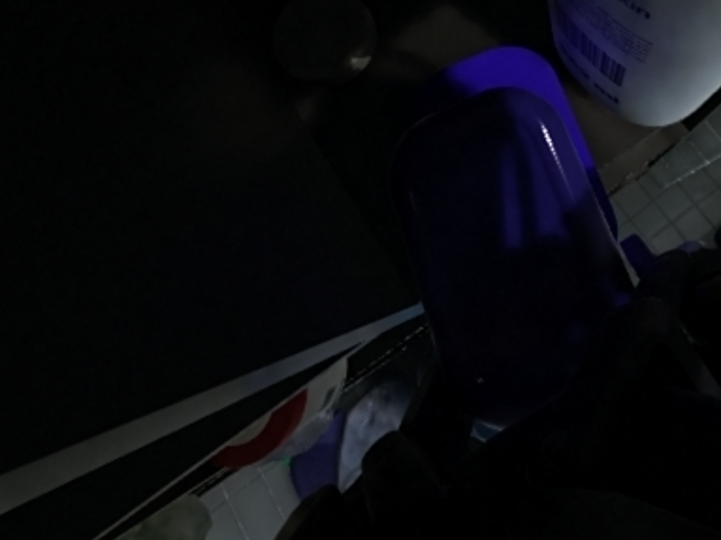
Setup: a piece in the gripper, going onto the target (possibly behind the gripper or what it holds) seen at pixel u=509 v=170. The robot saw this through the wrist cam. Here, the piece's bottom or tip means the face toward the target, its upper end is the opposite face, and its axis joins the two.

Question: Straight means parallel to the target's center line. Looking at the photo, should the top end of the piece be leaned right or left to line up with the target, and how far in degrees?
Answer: Right, 6°

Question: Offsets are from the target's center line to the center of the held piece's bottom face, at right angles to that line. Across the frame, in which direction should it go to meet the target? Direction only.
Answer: left

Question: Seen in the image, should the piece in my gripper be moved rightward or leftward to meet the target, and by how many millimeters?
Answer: Leftward, 3.7 mm

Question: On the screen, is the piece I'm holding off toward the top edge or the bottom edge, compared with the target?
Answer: bottom

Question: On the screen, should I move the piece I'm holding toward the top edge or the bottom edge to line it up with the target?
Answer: top

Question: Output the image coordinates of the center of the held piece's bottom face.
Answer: x=506, y=245

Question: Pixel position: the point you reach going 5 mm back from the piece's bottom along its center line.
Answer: x=503, y=245

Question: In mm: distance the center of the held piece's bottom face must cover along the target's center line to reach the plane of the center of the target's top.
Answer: Can't tell exactly from nearly end-on: about 18 to 39 mm. A side view would settle it.

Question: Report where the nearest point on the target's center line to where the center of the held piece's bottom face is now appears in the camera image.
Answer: x=497, y=155

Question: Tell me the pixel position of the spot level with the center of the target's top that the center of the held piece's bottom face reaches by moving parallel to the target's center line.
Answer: x=518, y=245

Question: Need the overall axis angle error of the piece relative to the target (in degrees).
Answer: 6°
